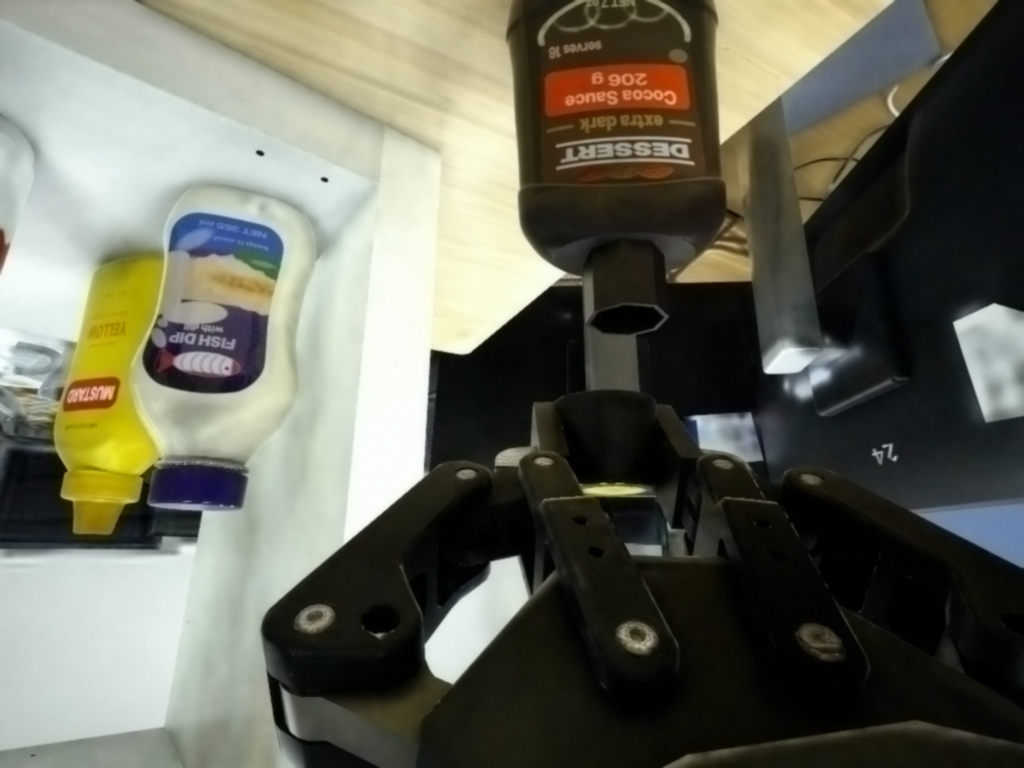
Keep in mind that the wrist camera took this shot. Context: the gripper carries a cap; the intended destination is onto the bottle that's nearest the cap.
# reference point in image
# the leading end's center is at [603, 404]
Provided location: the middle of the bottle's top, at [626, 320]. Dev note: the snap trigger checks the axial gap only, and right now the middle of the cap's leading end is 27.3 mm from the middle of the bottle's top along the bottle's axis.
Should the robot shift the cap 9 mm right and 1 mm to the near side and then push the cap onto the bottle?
Yes. It's already straight, so go ahead.
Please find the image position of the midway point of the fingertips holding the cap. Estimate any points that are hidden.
[598, 432]
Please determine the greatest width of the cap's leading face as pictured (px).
104 px
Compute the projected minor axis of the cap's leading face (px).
28 px
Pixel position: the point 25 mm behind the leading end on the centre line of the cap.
[606, 485]
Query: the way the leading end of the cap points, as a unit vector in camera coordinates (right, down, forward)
[0.01, -0.95, 0.31]
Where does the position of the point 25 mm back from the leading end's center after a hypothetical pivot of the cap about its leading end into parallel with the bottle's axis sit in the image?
[606, 485]
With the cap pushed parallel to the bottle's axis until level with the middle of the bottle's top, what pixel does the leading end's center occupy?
[600, 324]
